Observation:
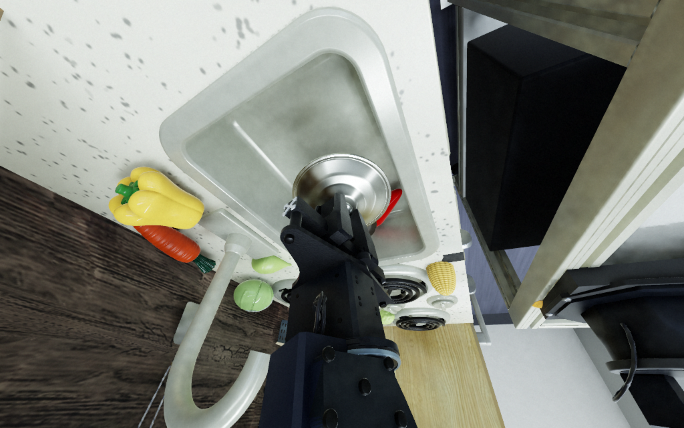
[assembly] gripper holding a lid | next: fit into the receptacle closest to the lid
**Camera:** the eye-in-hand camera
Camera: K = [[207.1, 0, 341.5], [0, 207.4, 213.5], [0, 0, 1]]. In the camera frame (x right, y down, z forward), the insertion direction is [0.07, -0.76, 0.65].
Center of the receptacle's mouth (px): (327, 212)
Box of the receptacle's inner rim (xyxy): [170, 33, 428, 271]
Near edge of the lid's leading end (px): (348, 152)
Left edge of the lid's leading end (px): (292, 193)
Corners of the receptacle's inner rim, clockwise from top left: (170, 148), (345, 33), (428, 253), (321, 271)
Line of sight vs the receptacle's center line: 50°
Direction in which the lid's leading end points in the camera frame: [0.00, -0.68, 0.73]
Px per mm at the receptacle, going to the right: 1.0
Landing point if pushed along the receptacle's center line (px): (342, 193)
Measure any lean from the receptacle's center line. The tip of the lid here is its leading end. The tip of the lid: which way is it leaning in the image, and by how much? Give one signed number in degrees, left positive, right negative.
3°
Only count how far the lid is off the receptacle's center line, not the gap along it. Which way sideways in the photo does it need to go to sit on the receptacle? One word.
left
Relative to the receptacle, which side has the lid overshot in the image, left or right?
Right
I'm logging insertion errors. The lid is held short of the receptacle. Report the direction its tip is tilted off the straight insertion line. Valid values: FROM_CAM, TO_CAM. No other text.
FROM_CAM
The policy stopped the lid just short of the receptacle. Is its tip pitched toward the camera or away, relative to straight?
Its tip is pitched away from the camera.
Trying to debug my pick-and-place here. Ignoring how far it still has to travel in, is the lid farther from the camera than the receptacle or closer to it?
Closer
